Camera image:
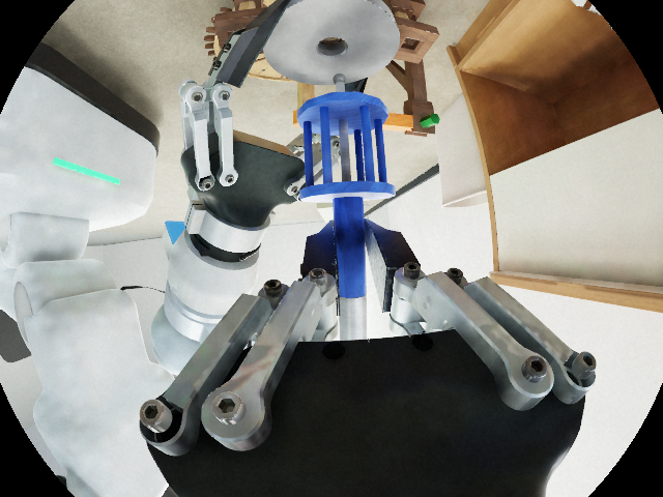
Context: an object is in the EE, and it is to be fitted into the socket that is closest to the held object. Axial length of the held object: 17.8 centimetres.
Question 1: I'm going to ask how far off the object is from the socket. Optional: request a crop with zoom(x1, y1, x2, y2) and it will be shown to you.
zoom(270, 0, 390, 120)
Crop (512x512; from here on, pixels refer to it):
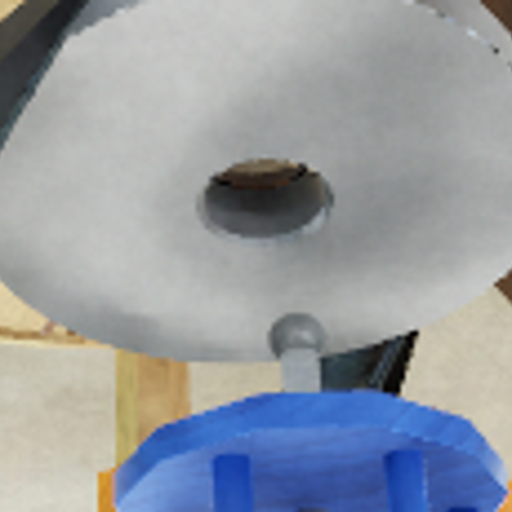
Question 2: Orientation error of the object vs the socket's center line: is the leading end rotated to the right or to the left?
right
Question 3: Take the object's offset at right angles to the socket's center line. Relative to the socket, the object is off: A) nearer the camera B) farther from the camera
B
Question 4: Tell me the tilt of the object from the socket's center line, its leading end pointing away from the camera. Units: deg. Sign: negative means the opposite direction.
-6
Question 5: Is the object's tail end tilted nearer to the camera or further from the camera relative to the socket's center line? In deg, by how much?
6° further
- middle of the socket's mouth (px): [265, 203]
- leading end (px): [295, 316]
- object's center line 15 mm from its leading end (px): [302, 404]
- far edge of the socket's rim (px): [270, 243]
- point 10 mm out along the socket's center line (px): [271, 251]
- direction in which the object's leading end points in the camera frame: [-0.05, -0.99, -0.11]
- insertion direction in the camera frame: [-0.08, -1.00, 0.00]
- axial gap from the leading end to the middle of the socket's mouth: 0.0150 m
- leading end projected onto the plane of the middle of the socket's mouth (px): [286, 244]
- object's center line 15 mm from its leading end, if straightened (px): [306, 397]
